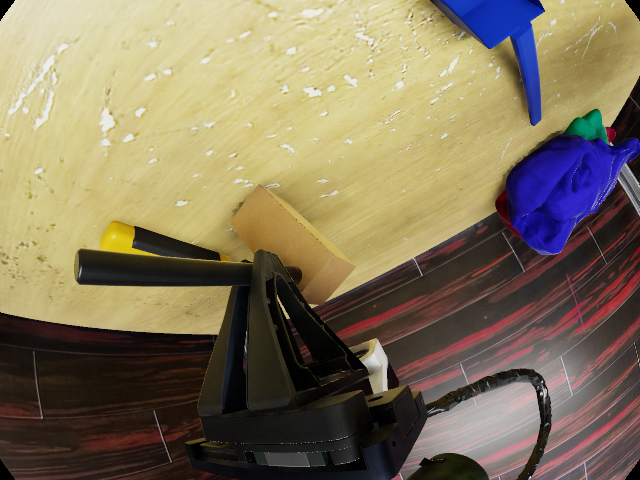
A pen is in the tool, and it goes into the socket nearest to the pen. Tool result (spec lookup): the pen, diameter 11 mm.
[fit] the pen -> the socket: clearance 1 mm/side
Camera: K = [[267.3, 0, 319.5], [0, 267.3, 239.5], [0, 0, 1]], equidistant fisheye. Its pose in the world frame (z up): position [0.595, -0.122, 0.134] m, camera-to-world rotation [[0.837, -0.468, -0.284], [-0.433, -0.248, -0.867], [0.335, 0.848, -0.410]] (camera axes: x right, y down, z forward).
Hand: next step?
Tilt the pen's tail end 8 degrees up in the image, pivoting on its leading end. Move the pen 0.8 mm farther from the camera. Then slide it straight in.
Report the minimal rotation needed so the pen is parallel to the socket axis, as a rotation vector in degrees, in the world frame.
[-7, 0, -5]
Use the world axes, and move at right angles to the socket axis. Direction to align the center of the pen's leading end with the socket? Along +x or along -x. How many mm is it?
0.9 mm -x
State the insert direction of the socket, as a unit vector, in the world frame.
[0.00, -1.00, 0.00]
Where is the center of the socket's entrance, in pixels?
(293, 276)
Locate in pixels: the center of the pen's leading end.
(291, 274)
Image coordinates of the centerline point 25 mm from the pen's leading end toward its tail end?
(265, 274)
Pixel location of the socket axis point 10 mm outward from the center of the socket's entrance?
(284, 273)
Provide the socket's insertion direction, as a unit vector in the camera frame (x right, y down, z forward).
[0.43, 0.25, 0.87]
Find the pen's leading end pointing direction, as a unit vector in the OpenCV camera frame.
[0.46, 0.11, 0.88]
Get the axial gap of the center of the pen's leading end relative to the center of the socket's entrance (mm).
3.6
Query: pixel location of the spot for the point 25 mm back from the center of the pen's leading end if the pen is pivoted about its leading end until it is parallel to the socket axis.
(266, 268)
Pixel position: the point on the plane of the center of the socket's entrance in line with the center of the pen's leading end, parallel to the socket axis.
(294, 275)
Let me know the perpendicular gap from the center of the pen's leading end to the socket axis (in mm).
0.9
